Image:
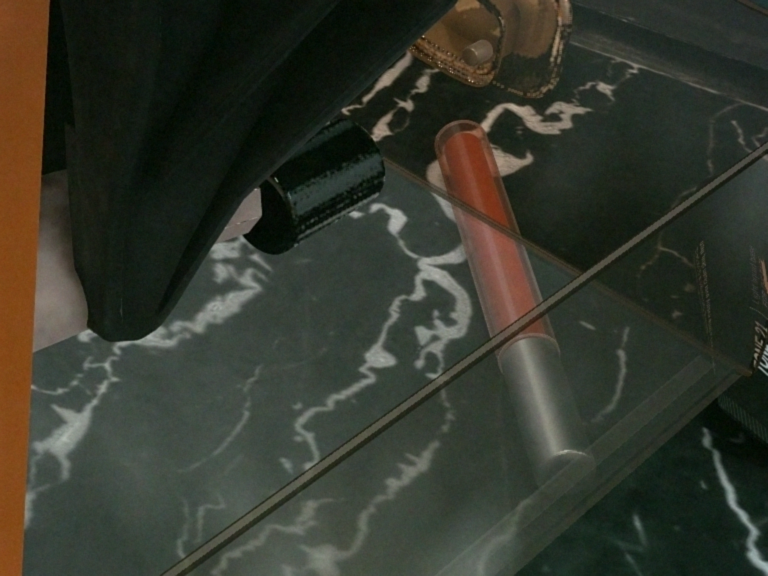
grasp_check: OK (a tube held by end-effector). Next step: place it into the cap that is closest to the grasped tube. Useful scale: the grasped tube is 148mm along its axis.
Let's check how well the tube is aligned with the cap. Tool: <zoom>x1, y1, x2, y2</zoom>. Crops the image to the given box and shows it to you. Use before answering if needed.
<zoom>160, 110, 340, 290</zoom>
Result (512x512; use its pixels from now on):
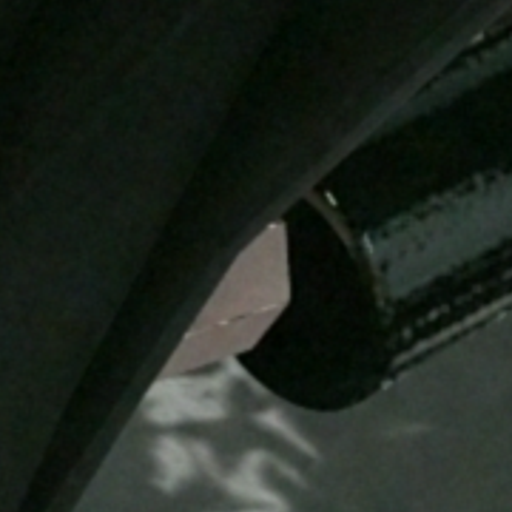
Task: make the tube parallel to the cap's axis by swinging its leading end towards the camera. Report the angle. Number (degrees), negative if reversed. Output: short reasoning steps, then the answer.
Leading end at x=213, y=248
10 mm back along its center line: x=100, y=284
If it were straight, that would be at x=98, y=310
The difference has a component of 12.7 px closer to the camera
At about 9.85 px/mm, that's 12.7 / 9.85 = 1.3 mm
Its rear end leans asin(1.3 / 10) = 7° that way, so its leading end points farther from the camera
Answer: 7
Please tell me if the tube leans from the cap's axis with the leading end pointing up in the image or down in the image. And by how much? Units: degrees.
7 degrees down
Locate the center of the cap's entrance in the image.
x=284, y=285
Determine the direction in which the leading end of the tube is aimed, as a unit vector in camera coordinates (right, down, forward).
[0.62, -0.25, 0.74]
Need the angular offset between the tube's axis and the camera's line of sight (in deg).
45
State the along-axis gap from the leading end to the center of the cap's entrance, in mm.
3.7
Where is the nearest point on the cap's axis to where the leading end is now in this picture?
x=242, y=308
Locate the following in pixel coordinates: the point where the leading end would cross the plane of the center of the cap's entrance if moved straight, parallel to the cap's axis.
x=255, y=226
